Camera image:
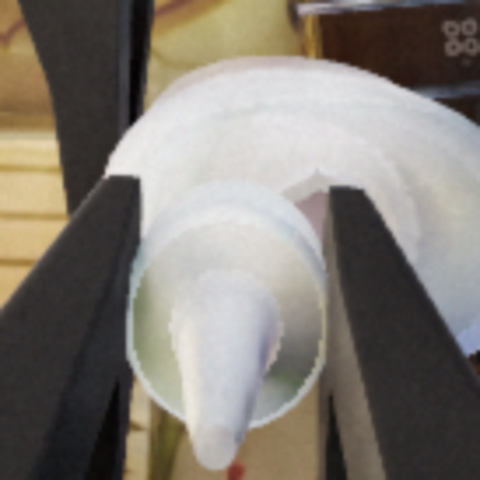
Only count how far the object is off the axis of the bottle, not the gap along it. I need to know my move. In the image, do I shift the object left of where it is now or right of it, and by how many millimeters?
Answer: Right of it, 8 mm
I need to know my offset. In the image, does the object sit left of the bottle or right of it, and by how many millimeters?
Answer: Left of it, 8 mm
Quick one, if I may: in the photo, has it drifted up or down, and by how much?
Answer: Down, 2 mm
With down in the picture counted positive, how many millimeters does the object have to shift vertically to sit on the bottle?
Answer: -2 mm
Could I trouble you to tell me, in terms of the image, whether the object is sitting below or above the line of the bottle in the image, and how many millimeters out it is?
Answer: Below, 2 mm
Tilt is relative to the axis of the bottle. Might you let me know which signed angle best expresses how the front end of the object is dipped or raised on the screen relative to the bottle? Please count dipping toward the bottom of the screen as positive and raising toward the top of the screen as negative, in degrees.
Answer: -4°
